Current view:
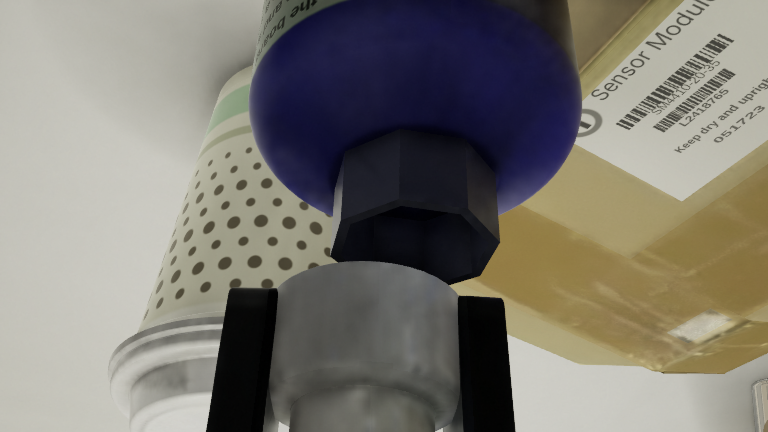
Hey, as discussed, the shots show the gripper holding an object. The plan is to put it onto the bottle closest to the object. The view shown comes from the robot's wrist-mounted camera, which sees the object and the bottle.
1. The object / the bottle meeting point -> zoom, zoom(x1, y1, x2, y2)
zoom(210, 72, 570, 432)
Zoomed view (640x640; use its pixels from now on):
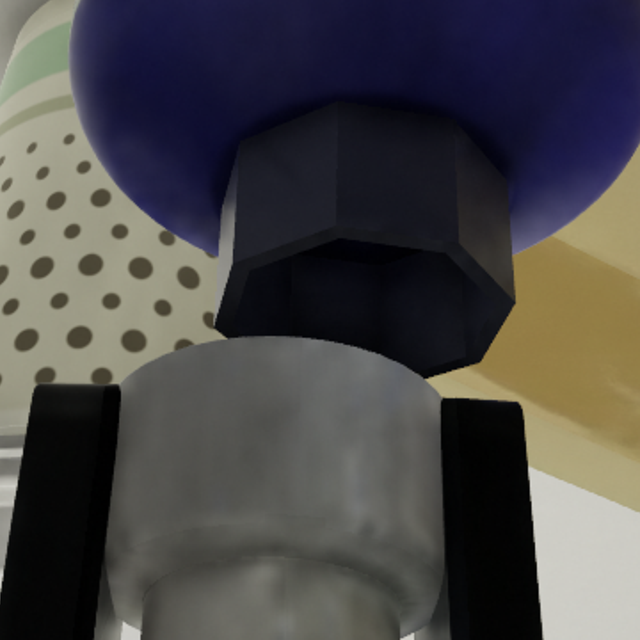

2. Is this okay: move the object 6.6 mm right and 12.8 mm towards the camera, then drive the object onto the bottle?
Yes. It's already straight, so go ahead.

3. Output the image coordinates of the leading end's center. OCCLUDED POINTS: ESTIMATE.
(278, 425)

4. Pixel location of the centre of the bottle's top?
(362, 315)

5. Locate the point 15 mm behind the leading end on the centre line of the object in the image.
(272, 595)

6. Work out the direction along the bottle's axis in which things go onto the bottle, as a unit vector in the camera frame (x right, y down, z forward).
[0.02, -0.82, 0.58]

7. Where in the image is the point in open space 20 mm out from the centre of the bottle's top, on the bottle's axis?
(362, 558)

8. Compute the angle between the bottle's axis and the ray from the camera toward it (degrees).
57 degrees

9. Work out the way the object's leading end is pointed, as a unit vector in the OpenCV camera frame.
[0.02, -0.81, 0.58]

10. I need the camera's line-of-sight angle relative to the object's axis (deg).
61 degrees

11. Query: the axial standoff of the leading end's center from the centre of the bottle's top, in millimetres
2.7 mm

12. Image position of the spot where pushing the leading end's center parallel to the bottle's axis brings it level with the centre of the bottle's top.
(279, 396)
